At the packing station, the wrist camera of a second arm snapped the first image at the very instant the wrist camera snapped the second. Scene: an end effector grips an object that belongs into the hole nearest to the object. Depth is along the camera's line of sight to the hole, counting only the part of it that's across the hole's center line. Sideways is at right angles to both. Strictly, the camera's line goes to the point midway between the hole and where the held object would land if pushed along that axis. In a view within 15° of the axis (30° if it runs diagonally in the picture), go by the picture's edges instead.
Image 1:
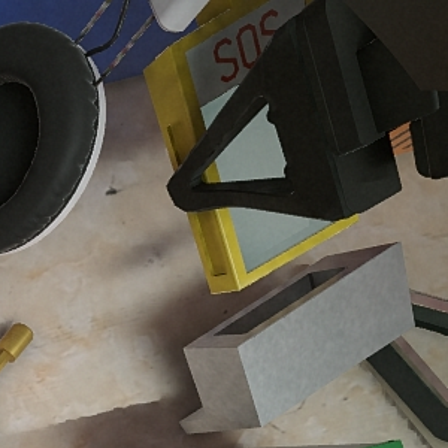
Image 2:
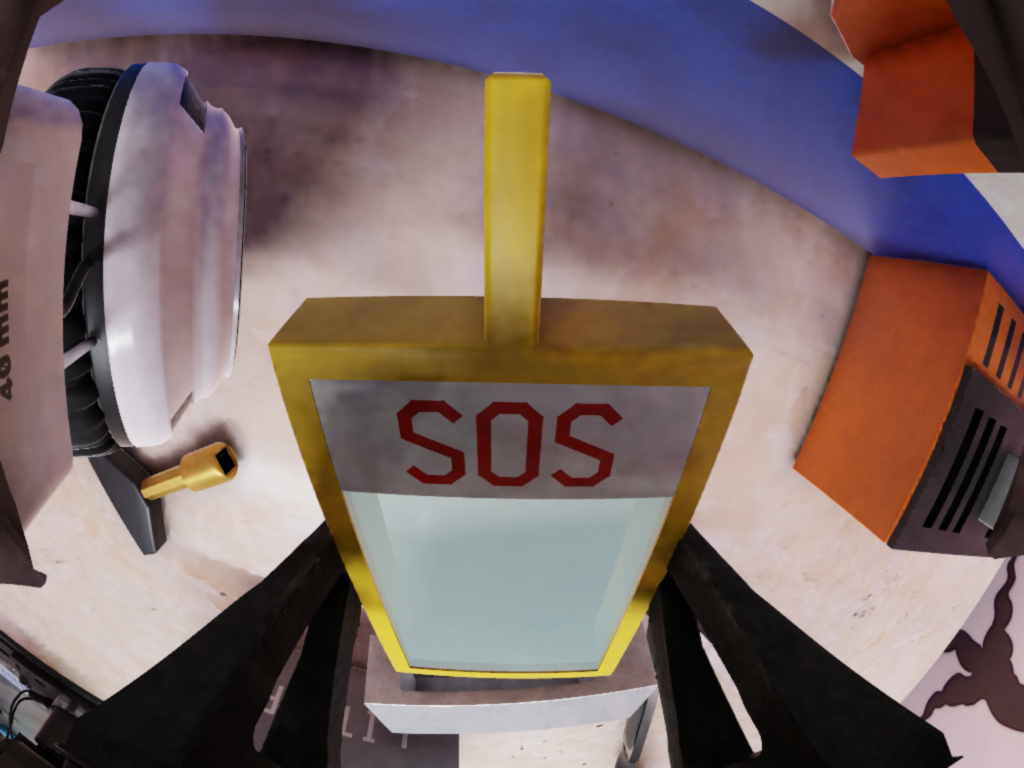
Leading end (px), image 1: [282, 259]
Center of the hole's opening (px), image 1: [278, 302]
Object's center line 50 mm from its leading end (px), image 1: [258, 167]
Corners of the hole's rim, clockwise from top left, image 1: [211, 335], [309, 272], [350, 265], [245, 334]
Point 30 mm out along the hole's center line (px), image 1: [265, 252]
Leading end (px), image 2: [503, 657]
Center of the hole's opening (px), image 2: [496, 669]
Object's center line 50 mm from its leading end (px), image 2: [505, 581]
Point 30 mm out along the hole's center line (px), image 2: [494, 638]
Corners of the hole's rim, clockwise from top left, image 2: [402, 649], [587, 640], [595, 681], [399, 691]
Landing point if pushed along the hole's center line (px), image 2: [504, 678]
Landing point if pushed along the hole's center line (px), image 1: [291, 298]
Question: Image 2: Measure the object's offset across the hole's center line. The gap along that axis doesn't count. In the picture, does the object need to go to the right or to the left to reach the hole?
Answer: It needs to go to the left.
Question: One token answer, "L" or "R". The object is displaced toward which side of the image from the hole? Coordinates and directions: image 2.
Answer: R
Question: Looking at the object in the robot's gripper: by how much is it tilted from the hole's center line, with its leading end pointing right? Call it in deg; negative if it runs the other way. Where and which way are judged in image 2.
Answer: -0.7
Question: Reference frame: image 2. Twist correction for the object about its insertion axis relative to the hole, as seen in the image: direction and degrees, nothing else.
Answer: counterclockwise 4.4°
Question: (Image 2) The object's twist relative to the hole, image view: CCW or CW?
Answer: CW
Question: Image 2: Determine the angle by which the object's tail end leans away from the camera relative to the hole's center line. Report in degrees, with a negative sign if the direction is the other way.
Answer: 0.6
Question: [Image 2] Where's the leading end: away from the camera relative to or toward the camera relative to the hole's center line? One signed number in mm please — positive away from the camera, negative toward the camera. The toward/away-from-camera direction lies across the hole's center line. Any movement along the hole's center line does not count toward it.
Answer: -4
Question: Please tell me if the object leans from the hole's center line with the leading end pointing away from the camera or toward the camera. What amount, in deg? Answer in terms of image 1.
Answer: Toward, 1.0°
